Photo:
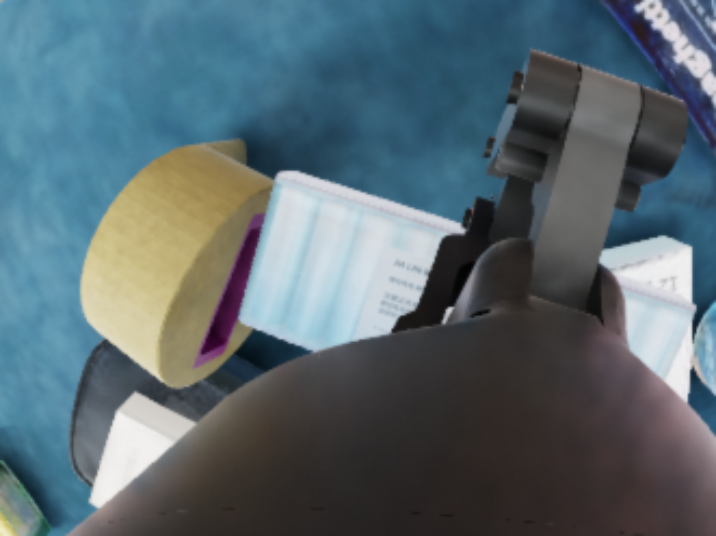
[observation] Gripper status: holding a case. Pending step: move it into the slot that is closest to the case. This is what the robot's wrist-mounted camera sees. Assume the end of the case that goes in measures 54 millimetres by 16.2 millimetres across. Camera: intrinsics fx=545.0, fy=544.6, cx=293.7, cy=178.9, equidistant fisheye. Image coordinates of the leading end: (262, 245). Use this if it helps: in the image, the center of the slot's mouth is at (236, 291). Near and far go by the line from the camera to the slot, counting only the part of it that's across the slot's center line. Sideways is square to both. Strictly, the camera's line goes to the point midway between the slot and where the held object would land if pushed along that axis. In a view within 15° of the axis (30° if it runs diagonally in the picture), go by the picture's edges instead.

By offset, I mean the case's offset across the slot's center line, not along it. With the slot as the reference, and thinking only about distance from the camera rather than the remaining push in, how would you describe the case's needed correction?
Further from the camera
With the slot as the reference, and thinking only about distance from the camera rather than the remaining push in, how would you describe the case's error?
Closer to the camera than the target
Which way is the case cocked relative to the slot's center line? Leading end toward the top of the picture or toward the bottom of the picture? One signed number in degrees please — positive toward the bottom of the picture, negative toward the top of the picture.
+9
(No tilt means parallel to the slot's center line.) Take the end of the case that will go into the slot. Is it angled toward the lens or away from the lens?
Toward the lens
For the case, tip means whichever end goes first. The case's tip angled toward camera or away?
toward
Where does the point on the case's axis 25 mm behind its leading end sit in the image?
(330, 270)
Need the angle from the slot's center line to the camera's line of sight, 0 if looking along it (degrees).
69
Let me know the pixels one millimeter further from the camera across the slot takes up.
0.9
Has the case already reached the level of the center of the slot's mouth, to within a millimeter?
No
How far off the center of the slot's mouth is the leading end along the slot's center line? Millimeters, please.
12.6 mm
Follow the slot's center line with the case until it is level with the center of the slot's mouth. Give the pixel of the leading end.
(233, 228)
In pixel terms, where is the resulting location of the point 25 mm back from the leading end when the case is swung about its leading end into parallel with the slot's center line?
(324, 279)
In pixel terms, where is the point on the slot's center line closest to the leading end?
(261, 307)
